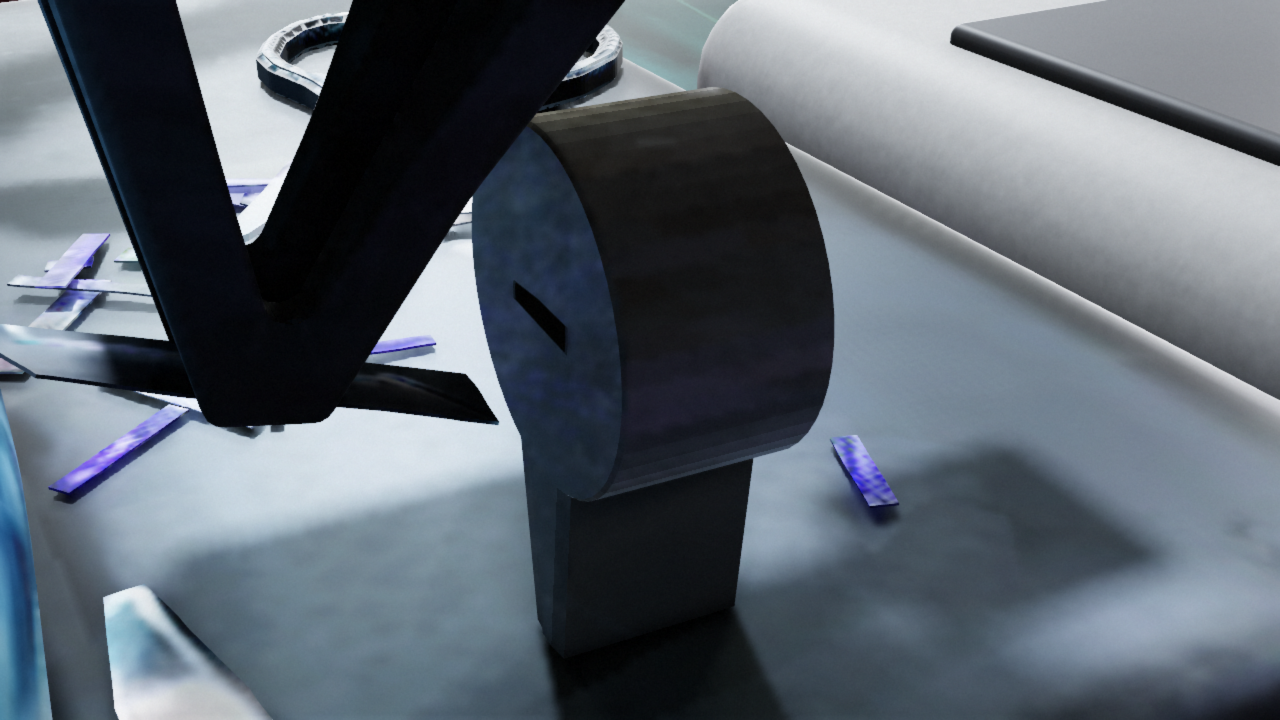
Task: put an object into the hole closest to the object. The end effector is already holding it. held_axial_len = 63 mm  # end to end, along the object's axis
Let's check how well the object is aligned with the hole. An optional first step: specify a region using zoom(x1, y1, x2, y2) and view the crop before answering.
zoom(40, 30, 660, 650)
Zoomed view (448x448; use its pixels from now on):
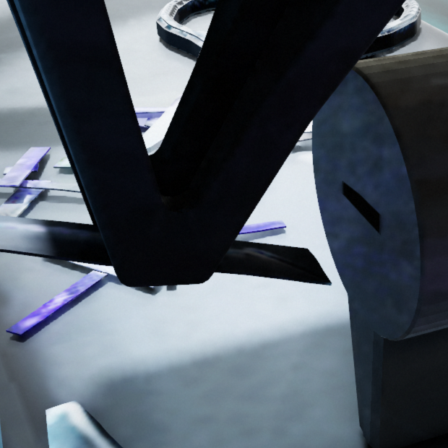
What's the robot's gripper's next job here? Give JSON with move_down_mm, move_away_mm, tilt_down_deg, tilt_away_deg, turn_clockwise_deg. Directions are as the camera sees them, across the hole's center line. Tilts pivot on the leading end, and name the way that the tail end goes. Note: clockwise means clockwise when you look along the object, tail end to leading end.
{"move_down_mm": -9.3, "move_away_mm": -4.4, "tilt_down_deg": 17, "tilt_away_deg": 9, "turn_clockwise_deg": 0}
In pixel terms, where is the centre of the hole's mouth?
[360, 204]
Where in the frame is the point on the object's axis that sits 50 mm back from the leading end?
[34, 236]
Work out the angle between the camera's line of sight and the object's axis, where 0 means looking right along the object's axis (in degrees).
64.5°
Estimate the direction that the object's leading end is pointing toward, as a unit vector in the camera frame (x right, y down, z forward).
[0.85, 0.11, 0.52]
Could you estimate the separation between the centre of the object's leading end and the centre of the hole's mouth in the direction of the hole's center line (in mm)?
8.7 mm
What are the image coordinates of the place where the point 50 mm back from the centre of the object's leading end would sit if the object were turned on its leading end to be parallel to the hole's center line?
[34, 331]
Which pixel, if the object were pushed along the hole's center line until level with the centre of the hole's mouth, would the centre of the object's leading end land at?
[363, 255]
